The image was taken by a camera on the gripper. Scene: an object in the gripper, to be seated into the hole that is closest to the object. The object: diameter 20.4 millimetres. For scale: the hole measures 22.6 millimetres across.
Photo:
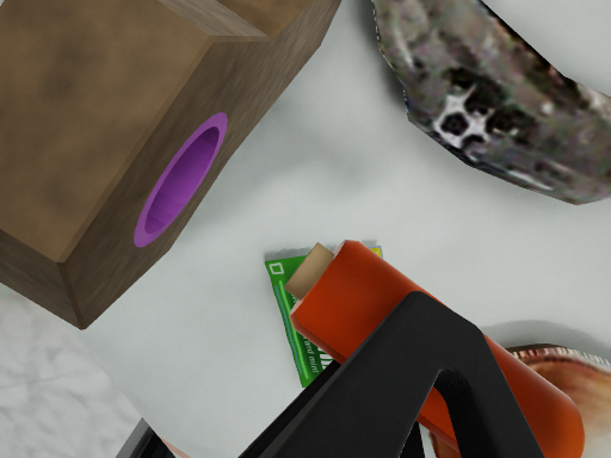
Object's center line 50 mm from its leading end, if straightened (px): (512, 398)
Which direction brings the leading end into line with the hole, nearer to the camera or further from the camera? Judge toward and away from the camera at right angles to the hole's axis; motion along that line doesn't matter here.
Nearer
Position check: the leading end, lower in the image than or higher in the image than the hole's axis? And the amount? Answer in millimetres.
Lower, 1.6 mm
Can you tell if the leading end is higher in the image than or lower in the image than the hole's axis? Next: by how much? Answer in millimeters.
Lower, 1.6 mm
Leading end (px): (300, 264)
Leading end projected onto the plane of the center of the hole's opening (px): (182, 189)
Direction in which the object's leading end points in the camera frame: [-0.80, -0.60, 0.02]
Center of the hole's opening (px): (184, 181)
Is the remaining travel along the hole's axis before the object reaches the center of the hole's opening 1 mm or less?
No
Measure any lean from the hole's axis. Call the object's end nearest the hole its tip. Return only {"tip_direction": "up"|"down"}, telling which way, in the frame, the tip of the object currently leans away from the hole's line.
{"tip_direction": "up"}
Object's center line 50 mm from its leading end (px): (514, 424)
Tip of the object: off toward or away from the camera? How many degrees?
Away, 5°
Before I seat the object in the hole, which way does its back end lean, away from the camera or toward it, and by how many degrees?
Toward the camera, by 5 degrees.
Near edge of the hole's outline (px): (169, 171)
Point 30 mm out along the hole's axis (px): (323, 269)
